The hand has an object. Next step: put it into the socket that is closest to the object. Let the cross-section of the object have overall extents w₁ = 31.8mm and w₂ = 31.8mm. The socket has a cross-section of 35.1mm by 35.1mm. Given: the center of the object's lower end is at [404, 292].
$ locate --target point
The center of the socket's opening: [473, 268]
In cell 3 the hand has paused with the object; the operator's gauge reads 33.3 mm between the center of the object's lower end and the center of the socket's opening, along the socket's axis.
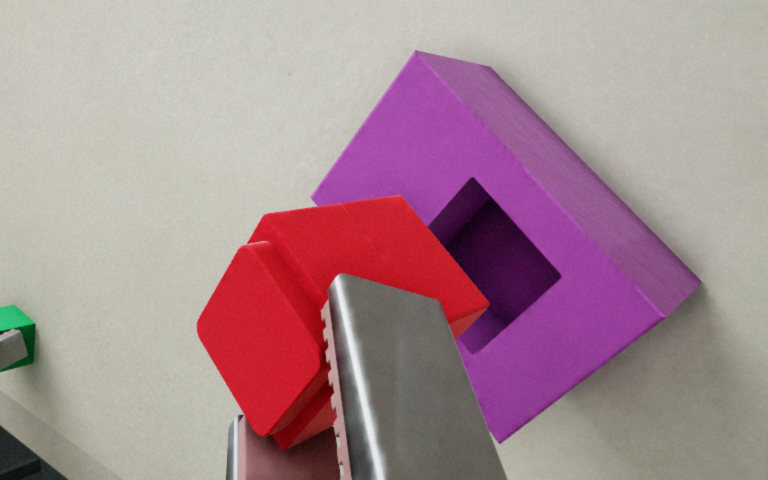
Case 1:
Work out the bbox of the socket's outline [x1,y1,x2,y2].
[397, 175, 562, 356]
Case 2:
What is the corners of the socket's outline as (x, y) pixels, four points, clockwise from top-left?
[472, 175], [562, 276], [473, 356], [397, 260]
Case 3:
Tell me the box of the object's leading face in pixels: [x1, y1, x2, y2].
[334, 193, 491, 386]
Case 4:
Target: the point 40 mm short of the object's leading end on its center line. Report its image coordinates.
[266, 338]
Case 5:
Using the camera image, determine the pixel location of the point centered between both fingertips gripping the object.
[329, 376]
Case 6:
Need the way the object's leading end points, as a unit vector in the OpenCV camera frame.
[0.64, -0.14, 0.75]
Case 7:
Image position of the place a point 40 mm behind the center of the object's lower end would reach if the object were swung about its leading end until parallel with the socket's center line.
[277, 335]
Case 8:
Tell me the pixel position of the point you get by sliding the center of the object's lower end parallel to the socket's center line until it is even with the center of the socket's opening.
[474, 269]
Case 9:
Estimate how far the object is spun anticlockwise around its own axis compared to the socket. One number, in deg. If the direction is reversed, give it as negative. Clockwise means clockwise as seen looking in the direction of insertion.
1
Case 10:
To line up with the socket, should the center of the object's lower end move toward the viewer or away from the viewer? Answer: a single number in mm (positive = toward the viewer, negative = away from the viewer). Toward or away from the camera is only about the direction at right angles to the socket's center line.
0
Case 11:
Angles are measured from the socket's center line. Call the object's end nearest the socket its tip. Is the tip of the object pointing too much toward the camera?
Yes
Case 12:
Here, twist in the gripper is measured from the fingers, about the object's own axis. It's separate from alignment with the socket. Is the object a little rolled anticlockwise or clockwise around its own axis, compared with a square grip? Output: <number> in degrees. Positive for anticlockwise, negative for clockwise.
-1
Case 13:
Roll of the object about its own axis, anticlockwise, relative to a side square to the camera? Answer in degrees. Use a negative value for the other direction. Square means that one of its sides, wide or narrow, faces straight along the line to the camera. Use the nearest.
25
